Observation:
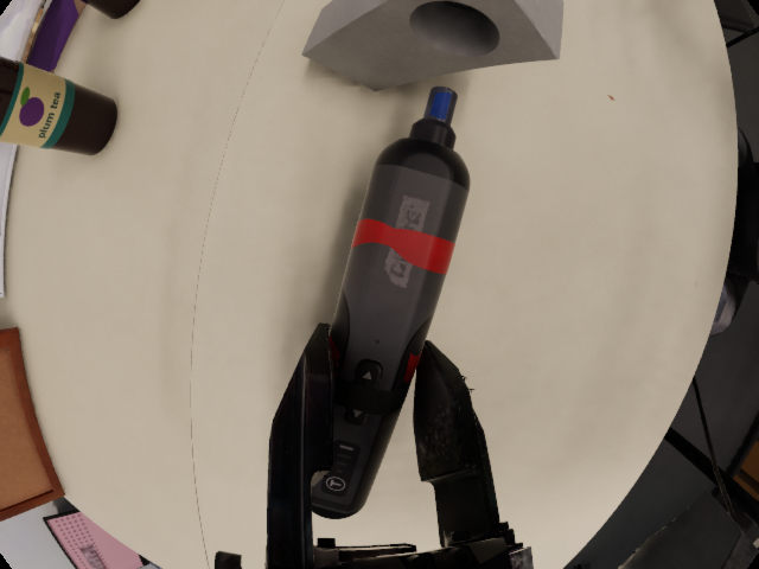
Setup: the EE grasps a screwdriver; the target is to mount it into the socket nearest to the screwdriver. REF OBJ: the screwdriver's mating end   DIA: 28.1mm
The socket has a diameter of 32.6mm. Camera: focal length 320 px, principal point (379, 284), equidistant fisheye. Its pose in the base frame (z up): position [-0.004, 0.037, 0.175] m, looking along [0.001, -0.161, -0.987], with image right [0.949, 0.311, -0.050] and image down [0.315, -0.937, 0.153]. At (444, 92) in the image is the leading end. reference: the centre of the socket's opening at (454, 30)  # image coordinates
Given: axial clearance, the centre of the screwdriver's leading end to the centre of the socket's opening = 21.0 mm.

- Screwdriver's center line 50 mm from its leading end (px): (410, 219)
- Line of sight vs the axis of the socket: 52 degrees
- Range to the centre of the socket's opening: 12.6 cm
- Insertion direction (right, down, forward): [0.27, -0.95, -0.16]
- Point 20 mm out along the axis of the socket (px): (442, 73)
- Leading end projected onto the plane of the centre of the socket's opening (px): (455, 50)
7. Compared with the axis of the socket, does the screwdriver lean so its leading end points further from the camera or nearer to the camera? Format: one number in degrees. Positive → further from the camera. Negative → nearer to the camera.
0
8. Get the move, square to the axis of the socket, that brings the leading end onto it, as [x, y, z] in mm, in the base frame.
[-2.6, -0.1, 12.5]
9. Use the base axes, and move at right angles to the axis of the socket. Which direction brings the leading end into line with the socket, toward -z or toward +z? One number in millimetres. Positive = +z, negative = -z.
12.5
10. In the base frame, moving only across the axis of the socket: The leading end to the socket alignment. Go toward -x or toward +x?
-x
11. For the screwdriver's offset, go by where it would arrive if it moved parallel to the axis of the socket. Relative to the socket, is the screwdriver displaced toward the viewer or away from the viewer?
Away from the viewer
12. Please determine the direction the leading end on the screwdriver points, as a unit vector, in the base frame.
[-0.05, 1.00, -0.01]
